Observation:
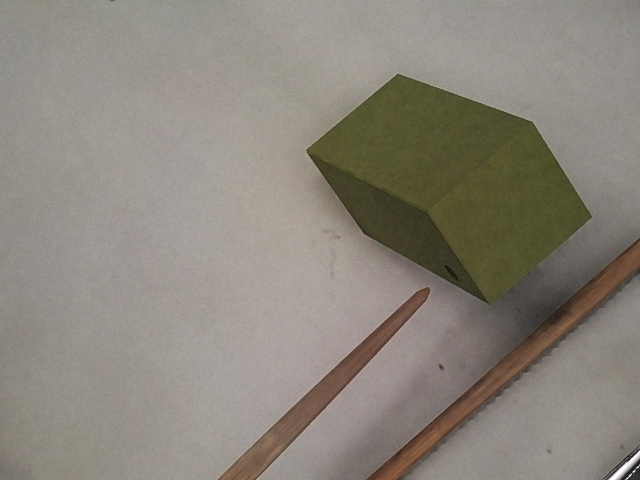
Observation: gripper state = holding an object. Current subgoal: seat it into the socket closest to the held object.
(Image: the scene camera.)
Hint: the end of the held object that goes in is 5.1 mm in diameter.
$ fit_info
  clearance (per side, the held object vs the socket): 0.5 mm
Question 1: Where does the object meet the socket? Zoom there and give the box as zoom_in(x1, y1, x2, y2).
zoom_in(360, 220, 490, 350)
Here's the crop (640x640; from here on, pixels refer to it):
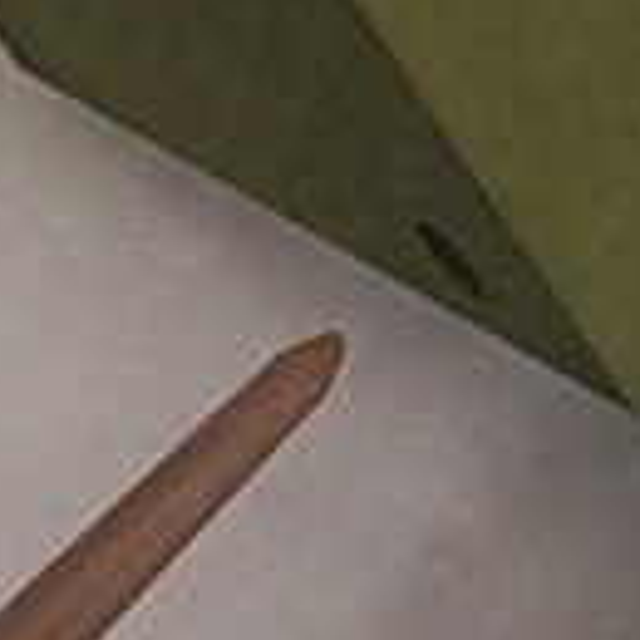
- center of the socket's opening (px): (453, 262)
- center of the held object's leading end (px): (338, 338)
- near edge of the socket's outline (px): (461, 255)
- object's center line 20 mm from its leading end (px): (104, 571)
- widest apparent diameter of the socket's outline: 107 px
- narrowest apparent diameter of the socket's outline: 21 px
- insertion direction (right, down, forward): [0.75, -0.64, 0.16]
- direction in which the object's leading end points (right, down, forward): [0.68, -0.64, 0.36]

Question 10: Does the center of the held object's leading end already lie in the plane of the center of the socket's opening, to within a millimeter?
no
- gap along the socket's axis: 8.4 mm
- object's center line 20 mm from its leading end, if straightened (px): (74, 566)
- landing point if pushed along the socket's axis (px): (448, 244)

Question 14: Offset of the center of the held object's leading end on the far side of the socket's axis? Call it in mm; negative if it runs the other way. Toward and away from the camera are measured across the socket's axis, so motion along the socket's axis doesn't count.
-2.2

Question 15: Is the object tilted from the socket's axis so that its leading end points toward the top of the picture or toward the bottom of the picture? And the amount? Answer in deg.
up, 4°

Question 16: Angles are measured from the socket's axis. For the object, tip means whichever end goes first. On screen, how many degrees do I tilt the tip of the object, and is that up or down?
4°, down

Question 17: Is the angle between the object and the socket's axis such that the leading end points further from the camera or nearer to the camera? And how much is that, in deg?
further, 12°
